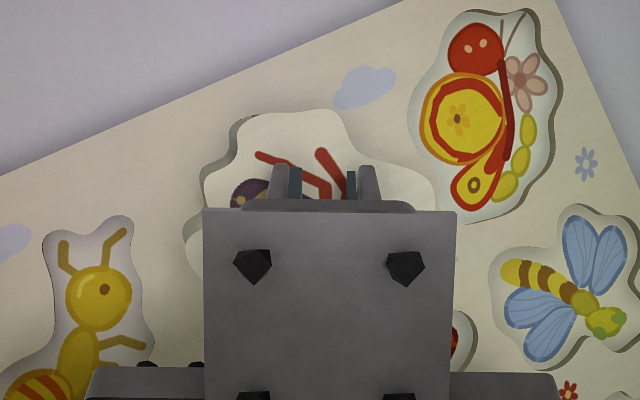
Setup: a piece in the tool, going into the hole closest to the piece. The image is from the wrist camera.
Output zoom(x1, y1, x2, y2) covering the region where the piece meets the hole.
zoom(80, 0, 470, 390)
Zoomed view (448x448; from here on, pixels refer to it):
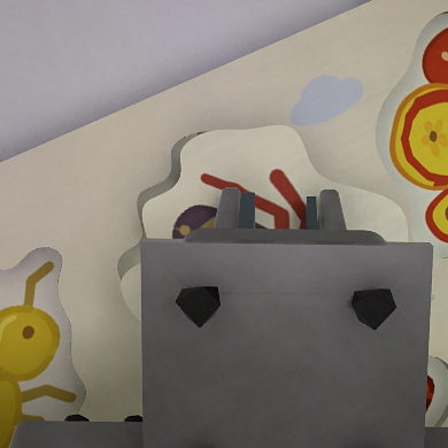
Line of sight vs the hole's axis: 14°
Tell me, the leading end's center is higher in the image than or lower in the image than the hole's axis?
Lower
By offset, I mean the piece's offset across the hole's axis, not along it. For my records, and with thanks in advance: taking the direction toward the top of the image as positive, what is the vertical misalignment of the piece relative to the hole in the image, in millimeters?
-4.1 mm
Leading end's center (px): (267, 265)
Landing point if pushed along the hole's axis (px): (237, 264)
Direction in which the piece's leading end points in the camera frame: [-0.01, 0.03, 1.00]
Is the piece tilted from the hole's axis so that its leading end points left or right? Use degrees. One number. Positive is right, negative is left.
16
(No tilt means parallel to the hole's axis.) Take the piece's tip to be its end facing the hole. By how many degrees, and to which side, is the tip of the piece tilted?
16° to the right
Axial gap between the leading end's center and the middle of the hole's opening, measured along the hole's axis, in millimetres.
Unclear when looking along the axis: probably 24 to 47 mm. A side view would help.
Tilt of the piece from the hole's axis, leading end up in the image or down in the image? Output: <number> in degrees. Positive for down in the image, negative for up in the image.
0
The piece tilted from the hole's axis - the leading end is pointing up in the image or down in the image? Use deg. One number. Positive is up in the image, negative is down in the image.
0
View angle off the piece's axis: 1°
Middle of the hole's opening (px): (246, 248)
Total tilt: 16°
